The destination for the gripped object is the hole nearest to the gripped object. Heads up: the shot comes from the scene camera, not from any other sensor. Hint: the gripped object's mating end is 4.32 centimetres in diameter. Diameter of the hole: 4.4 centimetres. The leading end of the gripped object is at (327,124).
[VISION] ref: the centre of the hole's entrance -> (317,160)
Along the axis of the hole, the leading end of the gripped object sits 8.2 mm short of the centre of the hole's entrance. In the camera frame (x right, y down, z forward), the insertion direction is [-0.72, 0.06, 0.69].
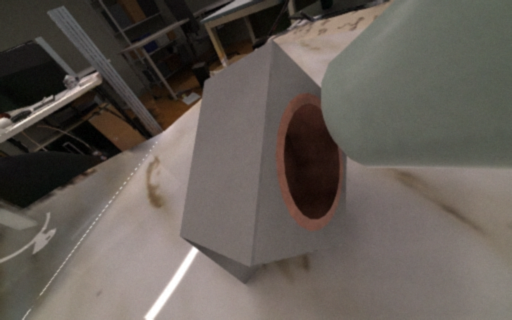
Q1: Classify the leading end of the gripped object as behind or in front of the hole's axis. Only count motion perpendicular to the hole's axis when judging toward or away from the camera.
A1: In front
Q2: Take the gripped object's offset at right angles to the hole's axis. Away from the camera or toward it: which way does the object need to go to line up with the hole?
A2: away
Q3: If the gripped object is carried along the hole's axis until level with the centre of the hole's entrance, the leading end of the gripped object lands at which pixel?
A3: (305,128)
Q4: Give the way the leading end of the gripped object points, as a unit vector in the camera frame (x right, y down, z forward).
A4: [-0.77, 0.29, 0.56]
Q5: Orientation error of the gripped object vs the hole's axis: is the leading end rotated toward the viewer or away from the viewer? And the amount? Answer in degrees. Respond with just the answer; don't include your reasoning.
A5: Toward, 8.9 deg
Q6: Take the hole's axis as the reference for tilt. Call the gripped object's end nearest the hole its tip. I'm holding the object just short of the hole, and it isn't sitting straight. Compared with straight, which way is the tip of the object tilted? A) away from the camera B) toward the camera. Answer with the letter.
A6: B
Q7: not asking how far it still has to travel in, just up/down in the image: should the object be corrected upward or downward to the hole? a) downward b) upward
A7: a
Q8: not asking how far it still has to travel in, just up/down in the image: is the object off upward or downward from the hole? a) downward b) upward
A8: b
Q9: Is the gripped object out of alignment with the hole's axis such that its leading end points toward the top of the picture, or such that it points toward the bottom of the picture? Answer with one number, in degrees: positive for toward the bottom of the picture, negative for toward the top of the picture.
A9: 12.5
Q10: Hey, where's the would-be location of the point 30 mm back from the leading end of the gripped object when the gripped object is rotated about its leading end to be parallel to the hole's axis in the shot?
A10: (454,100)
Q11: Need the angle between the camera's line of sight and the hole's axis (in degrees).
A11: 63.6 deg
